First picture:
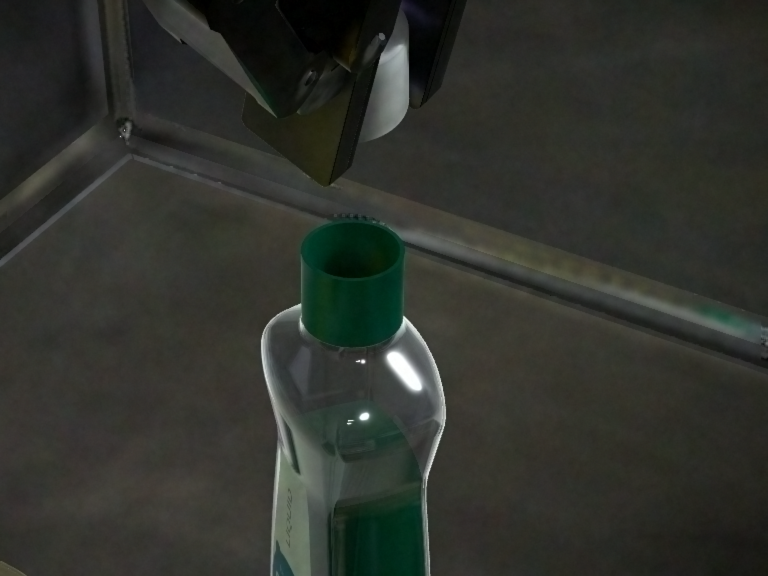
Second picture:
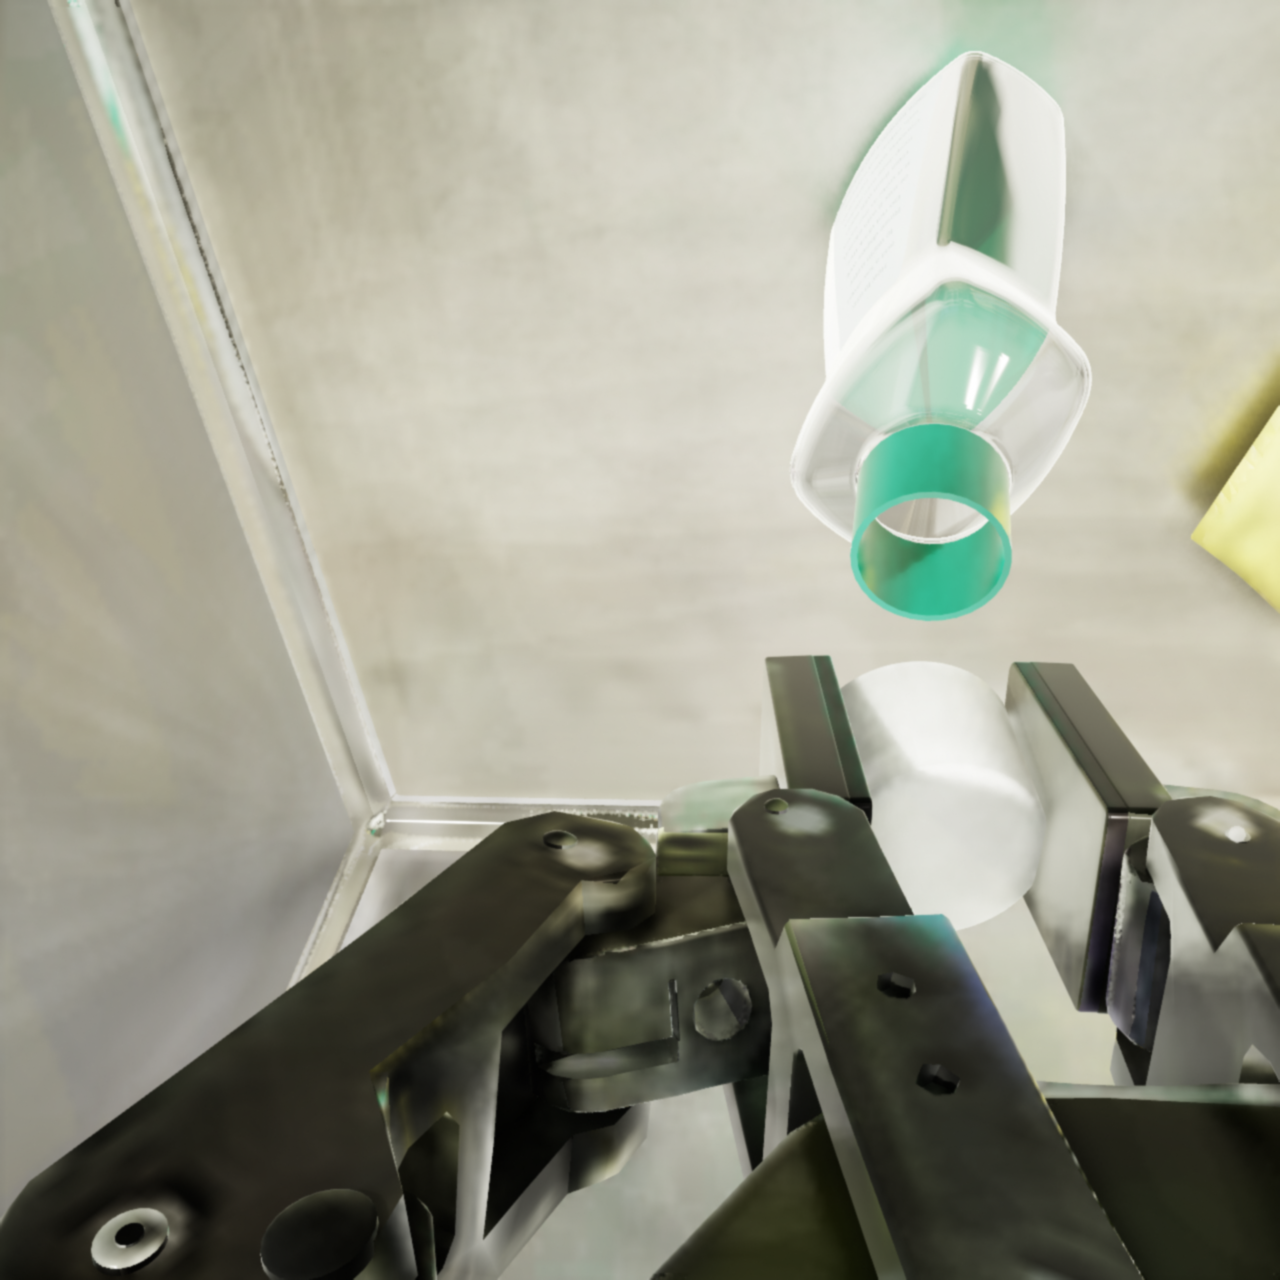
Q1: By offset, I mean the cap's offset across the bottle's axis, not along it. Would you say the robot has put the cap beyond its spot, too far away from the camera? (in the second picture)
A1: Yes

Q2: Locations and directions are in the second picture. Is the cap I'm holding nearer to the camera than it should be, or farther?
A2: It's farther than it should be.

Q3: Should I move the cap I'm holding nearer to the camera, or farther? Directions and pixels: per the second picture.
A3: I should move it nearer.

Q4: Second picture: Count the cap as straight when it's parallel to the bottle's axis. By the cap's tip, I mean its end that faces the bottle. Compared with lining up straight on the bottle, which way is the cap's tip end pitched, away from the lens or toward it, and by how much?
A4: Away from the lens, 6°

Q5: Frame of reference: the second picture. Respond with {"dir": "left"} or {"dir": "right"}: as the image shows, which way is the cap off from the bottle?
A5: {"dir": "left"}

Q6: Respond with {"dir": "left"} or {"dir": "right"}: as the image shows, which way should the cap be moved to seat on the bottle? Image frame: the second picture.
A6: {"dir": "right"}

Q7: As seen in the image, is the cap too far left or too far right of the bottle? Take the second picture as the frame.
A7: Too far left

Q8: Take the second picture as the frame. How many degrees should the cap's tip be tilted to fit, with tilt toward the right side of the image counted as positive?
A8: 11°

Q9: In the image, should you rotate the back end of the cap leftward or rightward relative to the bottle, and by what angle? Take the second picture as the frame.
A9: Leftward, 11°
